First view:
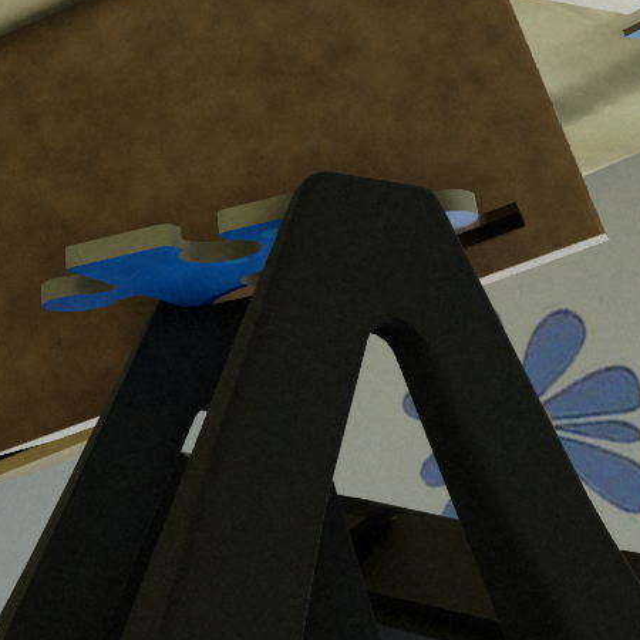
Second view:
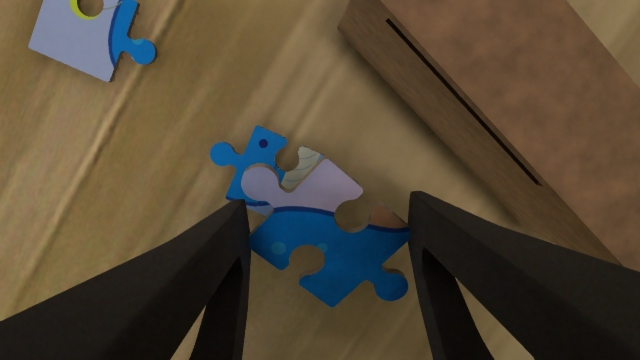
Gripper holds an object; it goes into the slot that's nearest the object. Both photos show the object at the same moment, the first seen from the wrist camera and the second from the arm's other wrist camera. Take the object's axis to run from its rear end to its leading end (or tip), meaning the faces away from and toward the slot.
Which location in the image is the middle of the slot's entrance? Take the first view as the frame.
x=349, y=276
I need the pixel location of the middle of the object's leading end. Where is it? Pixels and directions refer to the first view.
x=298, y=276
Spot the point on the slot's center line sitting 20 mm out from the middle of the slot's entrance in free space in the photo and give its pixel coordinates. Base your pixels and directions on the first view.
x=315, y=276
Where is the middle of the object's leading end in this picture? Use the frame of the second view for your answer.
x=372, y=194
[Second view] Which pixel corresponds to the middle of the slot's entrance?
x=466, y=105
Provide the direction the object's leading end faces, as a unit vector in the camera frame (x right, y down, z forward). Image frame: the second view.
[0.67, -0.69, -0.27]
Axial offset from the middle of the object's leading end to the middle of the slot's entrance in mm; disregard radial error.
30.2 mm
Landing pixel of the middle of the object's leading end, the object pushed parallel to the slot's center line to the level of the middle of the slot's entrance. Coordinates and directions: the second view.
x=465, y=104
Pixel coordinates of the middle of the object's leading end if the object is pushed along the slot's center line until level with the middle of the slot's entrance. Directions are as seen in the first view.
x=353, y=276
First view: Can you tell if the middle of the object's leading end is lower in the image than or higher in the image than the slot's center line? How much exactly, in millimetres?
0.0 mm
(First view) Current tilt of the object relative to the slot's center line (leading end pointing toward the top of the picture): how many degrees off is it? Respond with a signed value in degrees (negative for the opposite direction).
-9
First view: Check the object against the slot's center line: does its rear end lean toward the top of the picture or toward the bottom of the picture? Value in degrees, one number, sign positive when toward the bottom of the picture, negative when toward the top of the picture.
-9
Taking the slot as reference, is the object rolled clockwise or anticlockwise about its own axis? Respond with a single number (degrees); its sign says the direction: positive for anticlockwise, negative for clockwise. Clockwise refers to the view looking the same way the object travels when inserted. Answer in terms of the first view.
-8
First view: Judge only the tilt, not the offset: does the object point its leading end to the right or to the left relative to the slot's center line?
Right
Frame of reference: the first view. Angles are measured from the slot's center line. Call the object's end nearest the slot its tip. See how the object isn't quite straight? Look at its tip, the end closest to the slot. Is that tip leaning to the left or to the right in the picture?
Right
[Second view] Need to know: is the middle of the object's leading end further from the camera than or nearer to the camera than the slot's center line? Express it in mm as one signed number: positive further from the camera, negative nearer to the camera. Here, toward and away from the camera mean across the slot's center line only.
-0.3
